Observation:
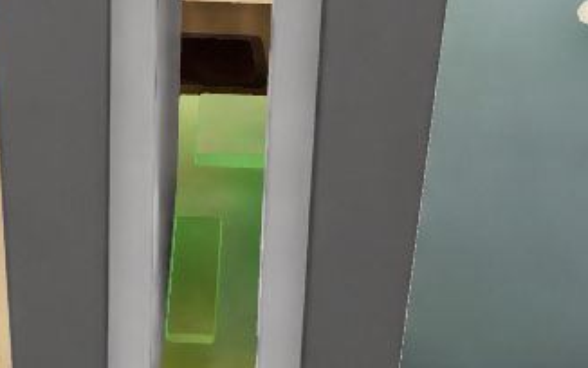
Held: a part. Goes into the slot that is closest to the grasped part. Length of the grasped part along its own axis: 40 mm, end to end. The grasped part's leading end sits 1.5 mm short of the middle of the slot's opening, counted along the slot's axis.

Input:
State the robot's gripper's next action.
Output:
Swing the part's tail end 12° toward the camera, pivoting on its leading end. Shift the part 2.7 mm left and 2.5 mm toward the camera. Then guide it straight in.
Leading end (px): [226, 94]
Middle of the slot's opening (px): [200, 59]
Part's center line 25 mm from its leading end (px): [211, 323]
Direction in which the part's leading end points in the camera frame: [0.07, -0.83, 0.55]
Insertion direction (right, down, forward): [0.07, -0.71, 0.70]
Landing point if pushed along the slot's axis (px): [227, 84]
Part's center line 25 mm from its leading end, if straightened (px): [209, 284]
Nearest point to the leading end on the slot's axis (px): [199, 69]
